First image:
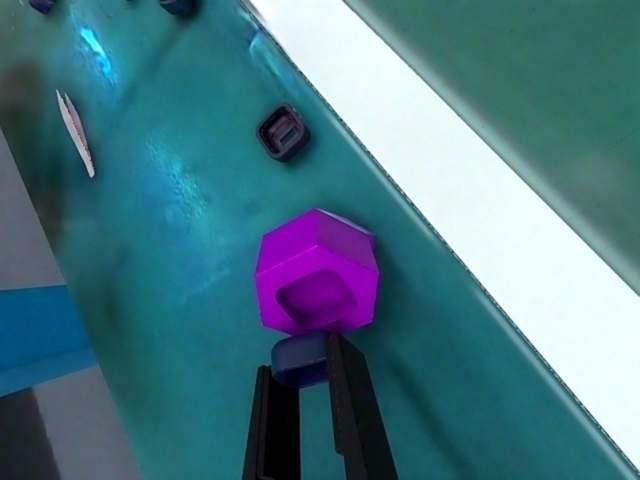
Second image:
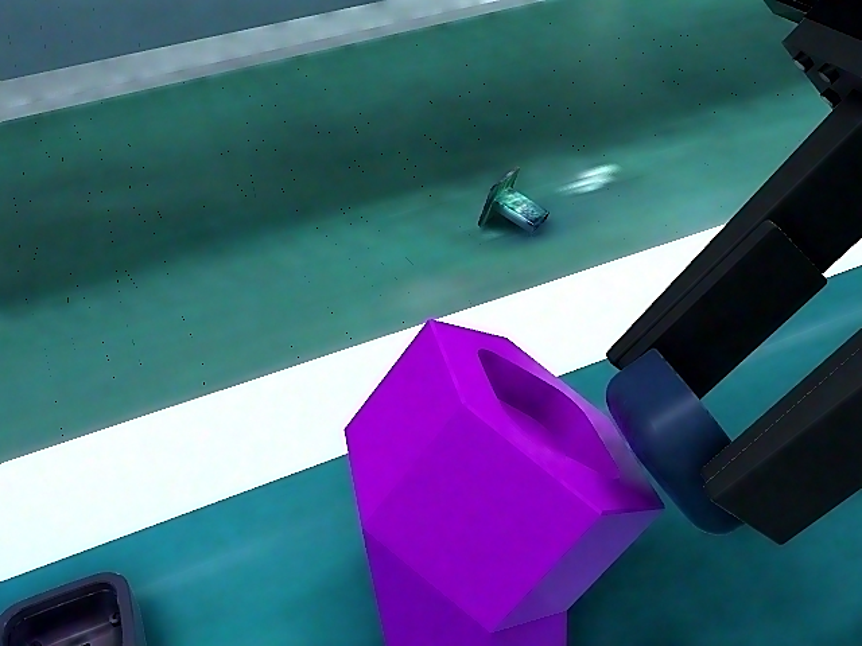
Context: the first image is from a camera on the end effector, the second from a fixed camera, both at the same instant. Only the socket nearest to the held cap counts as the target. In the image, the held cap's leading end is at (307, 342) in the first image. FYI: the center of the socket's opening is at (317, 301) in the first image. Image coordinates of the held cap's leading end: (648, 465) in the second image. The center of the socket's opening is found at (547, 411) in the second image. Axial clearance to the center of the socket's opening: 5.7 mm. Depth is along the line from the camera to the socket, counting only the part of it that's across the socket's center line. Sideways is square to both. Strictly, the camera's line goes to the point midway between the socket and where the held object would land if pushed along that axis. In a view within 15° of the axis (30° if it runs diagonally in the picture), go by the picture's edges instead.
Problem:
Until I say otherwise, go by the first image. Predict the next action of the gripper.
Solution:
Tilt the held cap's rear end 8 degrees to the left and 14 degrees toward the viewer, pivoting on its leading end. Turn it 14 degrees anticlockwise, as seen from its rear end. Move the held cap 5.3 mm to the right and 21.4 mm toward the viewer. Then guide it straight in.

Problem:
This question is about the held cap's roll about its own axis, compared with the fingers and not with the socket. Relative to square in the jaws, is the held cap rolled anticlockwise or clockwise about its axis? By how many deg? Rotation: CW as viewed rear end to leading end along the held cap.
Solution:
19 degrees clockwise

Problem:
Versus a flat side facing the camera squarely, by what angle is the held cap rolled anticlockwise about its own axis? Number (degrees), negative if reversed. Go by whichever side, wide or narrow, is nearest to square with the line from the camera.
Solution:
12
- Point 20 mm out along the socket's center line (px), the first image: (319, 337)
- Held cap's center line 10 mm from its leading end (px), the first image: (310, 362)
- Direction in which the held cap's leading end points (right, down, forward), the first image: [-0.18, -0.73, 0.66]
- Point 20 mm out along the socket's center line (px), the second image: (609, 338)
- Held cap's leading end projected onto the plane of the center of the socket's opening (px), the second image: (629, 486)
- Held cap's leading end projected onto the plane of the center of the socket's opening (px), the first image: (307, 332)
